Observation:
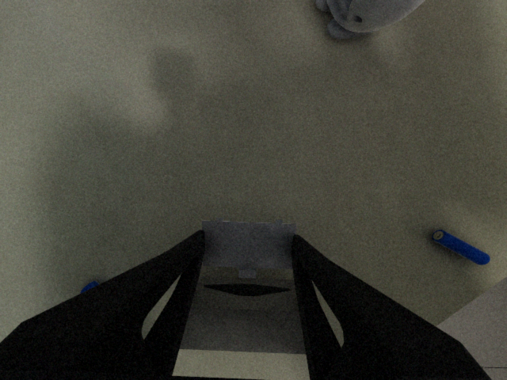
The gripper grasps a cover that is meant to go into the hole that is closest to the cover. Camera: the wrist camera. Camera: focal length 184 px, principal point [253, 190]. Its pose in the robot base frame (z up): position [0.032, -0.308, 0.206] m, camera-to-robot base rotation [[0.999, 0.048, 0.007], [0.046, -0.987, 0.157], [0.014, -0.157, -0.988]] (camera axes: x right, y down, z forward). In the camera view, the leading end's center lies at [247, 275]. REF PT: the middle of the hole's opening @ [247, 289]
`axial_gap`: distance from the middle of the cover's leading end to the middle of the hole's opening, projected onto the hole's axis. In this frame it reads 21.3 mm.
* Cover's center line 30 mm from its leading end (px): [248, 232]
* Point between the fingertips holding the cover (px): [248, 240]
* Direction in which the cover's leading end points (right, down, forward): [-0.04, 0.98, 0.20]
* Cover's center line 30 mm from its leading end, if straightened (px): [249, 234]
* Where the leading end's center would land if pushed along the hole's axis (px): [246, 301]

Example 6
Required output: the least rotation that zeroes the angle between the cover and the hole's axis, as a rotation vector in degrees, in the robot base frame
[4, 0, 0]

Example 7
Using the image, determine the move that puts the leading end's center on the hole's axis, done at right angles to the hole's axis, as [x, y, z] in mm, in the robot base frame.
[0.3, 4.3, -9.2]

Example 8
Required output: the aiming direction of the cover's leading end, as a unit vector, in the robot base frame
[0.01, -0.94, -0.35]

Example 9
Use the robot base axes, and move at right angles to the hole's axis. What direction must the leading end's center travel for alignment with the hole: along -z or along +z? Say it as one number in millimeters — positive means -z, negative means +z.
9

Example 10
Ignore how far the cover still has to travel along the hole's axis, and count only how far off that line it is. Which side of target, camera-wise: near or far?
Near.

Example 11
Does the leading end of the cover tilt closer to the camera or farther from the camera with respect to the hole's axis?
Closer

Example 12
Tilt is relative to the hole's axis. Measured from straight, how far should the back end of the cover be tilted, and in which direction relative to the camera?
4°, toward the camera
